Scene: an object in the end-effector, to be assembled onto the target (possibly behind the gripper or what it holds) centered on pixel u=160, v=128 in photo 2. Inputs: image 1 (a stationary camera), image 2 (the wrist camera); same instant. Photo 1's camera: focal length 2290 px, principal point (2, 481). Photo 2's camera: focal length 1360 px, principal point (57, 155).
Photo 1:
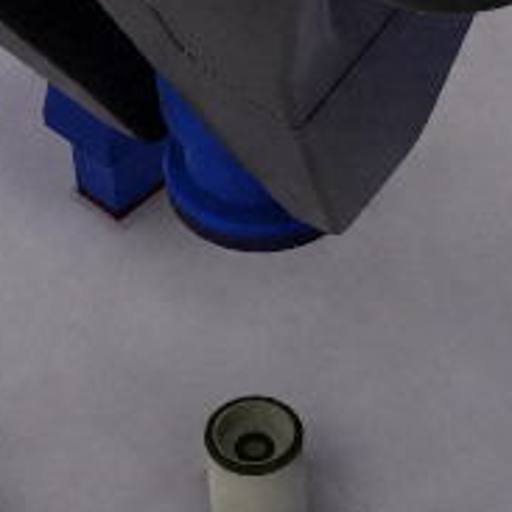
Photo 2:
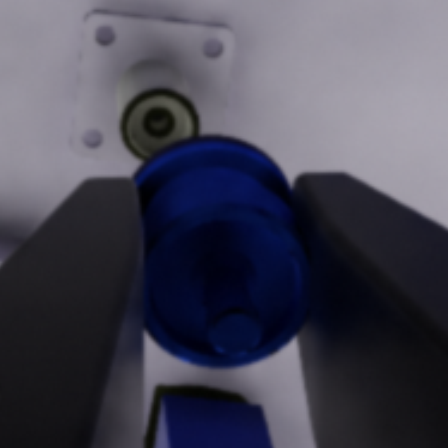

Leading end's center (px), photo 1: (265, 184)
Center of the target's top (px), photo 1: (253, 432)
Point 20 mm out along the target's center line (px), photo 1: (241, 274)
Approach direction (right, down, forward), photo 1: [0.13, 0.60, 0.79]
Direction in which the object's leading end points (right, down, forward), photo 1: [0.16, 0.56, 0.81]
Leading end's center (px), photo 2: (206, 213)
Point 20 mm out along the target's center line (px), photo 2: (172, 186)
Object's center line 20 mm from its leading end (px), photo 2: (232, 318)
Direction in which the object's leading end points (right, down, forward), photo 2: [0.01, -0.33, 0.94]
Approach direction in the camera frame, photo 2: [0.01, -0.29, 0.96]
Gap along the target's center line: 30.4 mm
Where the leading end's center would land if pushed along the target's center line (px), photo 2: (180, 118)
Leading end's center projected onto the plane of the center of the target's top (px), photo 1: (280, 435)
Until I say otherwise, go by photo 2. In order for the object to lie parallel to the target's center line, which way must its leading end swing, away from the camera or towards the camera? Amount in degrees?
Away, 2.8°
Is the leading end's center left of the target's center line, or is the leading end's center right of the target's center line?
Right
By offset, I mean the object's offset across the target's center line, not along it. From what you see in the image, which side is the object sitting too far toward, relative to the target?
The right
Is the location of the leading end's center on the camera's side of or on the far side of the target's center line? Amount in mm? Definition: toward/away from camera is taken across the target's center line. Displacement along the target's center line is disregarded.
Camera's side, 0.5 mm
